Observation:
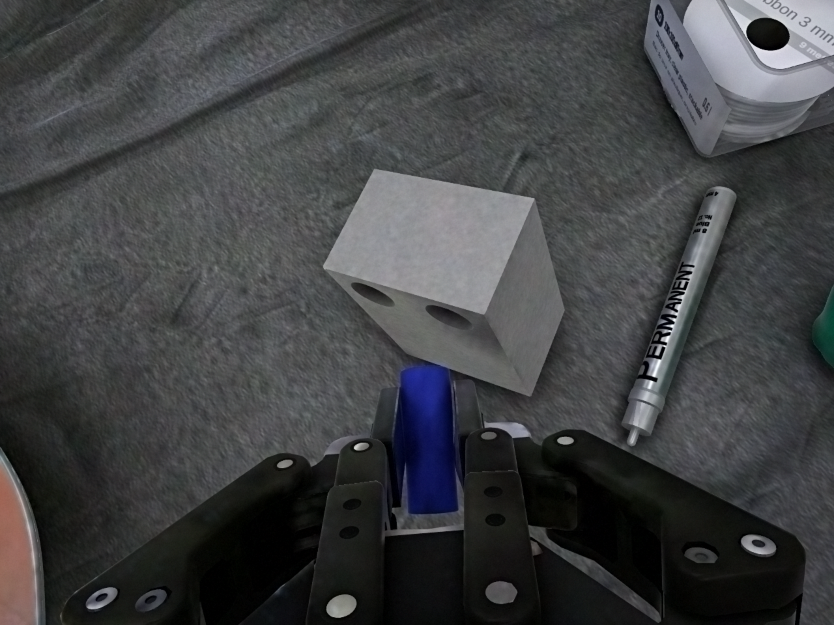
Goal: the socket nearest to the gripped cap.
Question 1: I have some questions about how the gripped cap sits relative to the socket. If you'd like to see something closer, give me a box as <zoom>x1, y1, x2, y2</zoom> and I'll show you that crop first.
<zoom>200, 230, 560, 590</zoom>
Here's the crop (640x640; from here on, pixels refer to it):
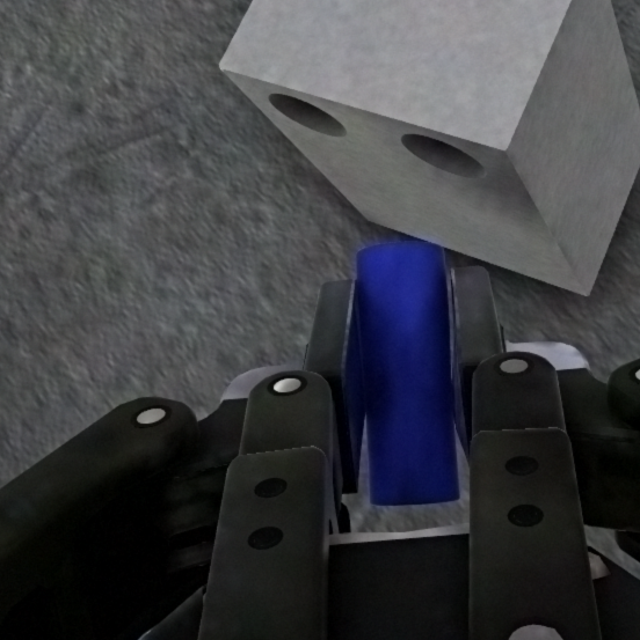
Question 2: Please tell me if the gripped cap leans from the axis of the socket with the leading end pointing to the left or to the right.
Left
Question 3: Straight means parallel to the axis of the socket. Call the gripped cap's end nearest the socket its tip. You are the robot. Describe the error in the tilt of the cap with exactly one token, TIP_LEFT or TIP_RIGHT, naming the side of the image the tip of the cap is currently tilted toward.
TIP_LEFT
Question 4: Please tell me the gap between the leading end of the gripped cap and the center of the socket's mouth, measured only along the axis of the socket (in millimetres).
20.0 mm
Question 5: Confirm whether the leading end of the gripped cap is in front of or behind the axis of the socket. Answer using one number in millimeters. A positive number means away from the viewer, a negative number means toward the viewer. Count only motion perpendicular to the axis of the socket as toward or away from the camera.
-0.2
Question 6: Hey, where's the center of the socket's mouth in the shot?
(443, 156)
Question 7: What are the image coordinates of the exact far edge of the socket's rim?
(438, 168)
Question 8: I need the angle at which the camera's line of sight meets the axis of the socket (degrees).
74°
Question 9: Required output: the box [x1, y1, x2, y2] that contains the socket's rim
[401, 133, 486, 178]
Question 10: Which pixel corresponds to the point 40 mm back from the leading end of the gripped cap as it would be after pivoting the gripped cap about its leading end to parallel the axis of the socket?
(308, 451)
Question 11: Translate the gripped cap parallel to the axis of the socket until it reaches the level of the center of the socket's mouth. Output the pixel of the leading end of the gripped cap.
(441, 155)
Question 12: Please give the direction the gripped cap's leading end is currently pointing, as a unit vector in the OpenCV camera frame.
[-0.06, -0.96, 0.27]
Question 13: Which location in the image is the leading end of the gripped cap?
(399, 248)
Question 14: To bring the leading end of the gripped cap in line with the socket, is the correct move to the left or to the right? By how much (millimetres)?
Right, 0.4 mm
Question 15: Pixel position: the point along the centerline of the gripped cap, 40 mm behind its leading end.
(413, 471)
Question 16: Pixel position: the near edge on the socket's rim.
(448, 144)
